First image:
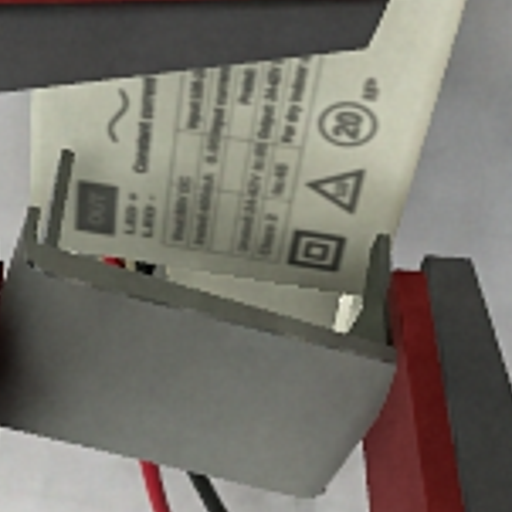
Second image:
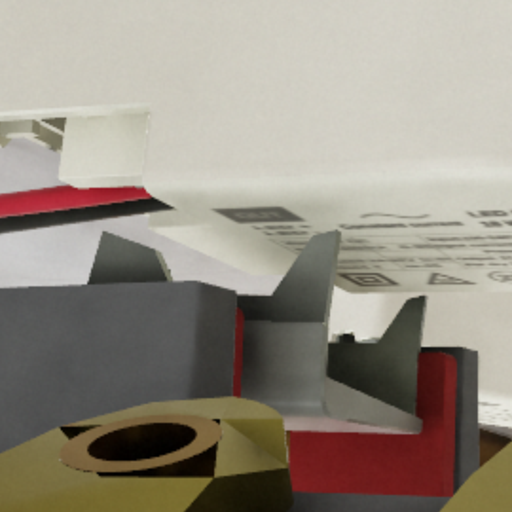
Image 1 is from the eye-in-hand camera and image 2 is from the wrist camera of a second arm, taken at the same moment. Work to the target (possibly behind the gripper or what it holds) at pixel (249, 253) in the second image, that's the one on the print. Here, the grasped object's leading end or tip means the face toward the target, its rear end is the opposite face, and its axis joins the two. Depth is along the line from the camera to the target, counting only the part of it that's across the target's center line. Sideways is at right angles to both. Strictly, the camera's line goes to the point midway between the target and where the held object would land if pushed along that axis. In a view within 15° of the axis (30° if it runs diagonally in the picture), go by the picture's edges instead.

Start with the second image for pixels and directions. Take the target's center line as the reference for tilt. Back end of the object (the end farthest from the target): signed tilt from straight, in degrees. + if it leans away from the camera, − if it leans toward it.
3°

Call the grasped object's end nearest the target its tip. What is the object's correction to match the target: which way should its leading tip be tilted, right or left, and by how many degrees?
Right, 2 degrees

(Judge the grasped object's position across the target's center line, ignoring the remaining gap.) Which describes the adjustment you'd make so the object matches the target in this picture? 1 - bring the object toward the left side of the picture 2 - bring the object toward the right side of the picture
1

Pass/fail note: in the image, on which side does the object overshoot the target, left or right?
Right

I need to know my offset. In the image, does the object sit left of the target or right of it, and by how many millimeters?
Right of it, 4 mm

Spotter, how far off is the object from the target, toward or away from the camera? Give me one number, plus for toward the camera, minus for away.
+11 mm
